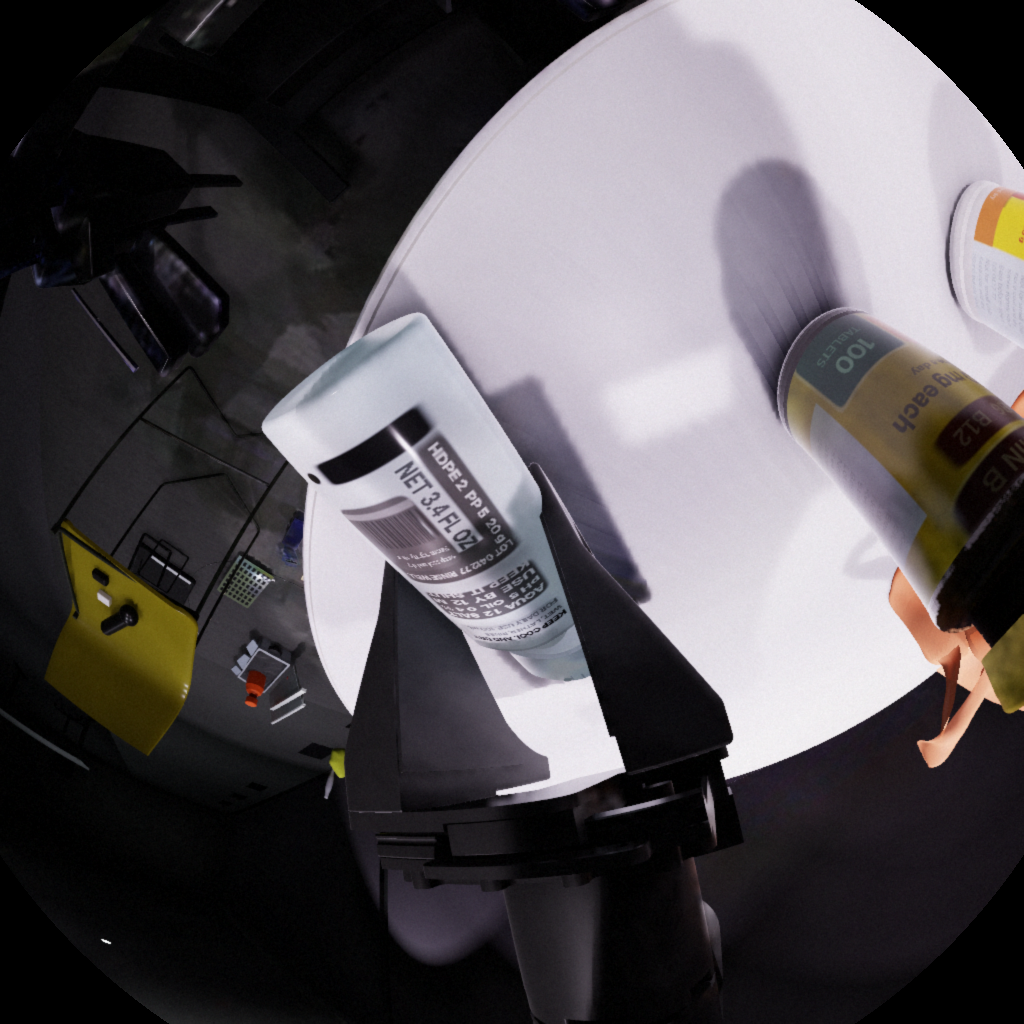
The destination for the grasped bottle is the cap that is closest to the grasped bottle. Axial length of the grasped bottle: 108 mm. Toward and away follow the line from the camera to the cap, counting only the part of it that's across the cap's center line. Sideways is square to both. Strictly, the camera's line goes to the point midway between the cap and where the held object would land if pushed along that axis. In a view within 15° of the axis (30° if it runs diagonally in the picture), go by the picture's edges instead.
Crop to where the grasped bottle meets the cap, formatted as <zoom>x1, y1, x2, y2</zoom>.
<zoom>430, 470, 690, 730</zoom>
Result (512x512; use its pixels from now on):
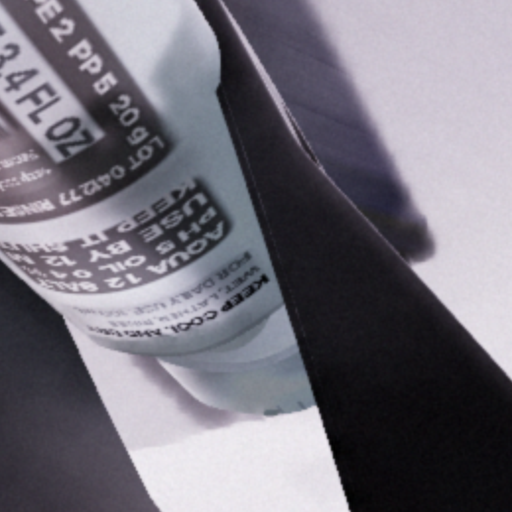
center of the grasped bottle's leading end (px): (227, 307)
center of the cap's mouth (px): (253, 297)
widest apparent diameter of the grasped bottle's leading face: 100 px
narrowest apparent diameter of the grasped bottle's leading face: 80 px
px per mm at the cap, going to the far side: 4.3
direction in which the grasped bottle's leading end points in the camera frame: [0.45, 0.64, 0.62]
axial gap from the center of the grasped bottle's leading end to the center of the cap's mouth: 5 mm
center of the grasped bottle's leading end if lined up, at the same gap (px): (243, 284)
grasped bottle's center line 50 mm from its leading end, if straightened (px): (91, 131)
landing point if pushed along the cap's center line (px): (237, 319)

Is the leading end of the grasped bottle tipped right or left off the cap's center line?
right

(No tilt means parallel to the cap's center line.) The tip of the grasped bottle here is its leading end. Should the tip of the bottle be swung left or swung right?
It should be swung left.

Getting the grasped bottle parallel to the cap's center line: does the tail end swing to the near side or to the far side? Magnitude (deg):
far side, 0.7°

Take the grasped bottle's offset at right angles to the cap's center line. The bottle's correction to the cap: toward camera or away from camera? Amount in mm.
Away from camera, 2 mm.

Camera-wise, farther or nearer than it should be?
Nearer
